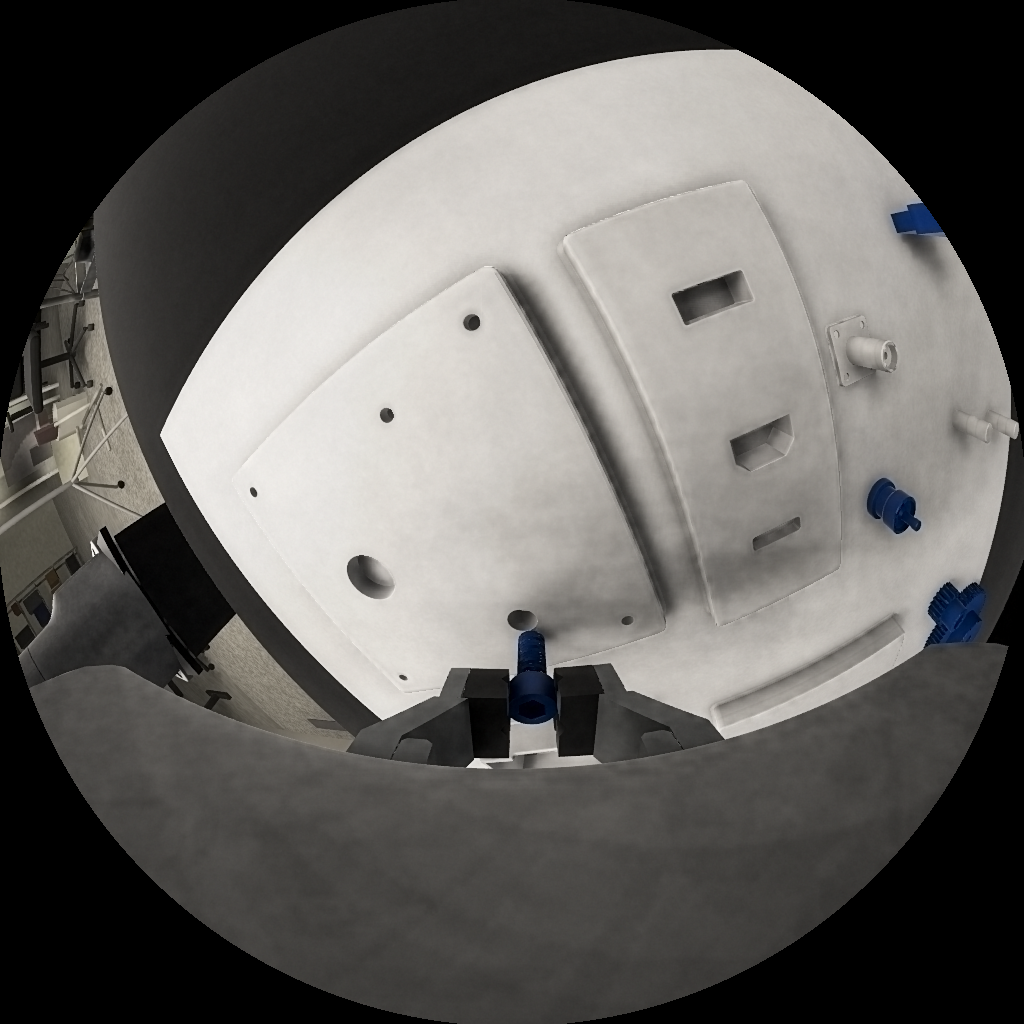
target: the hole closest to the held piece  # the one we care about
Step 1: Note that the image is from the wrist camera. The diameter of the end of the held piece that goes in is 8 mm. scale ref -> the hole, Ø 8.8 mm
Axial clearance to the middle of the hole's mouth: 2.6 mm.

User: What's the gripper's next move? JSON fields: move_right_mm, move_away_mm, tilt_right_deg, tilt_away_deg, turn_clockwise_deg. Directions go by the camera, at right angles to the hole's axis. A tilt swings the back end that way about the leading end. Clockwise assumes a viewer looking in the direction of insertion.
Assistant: {"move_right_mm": -3.5, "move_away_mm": -5.1, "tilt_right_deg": -5, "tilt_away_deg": 9, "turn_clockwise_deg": 0}
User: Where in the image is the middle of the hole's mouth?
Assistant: (522,620)
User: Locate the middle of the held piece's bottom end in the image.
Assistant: (531,639)
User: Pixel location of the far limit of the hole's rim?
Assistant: (521,630)
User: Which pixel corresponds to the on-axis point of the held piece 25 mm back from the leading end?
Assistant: (532,700)
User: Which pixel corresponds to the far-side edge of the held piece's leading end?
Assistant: (529,649)
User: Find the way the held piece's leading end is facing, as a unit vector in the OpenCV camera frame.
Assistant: [0.03, -0.32, 0.95]
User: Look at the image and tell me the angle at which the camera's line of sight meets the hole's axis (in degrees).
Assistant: 44°
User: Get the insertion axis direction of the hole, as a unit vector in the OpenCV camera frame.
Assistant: [0.13, -0.44, 0.89]
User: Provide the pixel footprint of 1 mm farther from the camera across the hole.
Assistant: 2.3
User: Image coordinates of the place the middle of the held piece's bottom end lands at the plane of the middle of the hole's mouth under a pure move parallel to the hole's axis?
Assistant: (532,633)
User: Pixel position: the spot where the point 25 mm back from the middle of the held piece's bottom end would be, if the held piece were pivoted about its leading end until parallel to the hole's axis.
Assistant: (522,707)
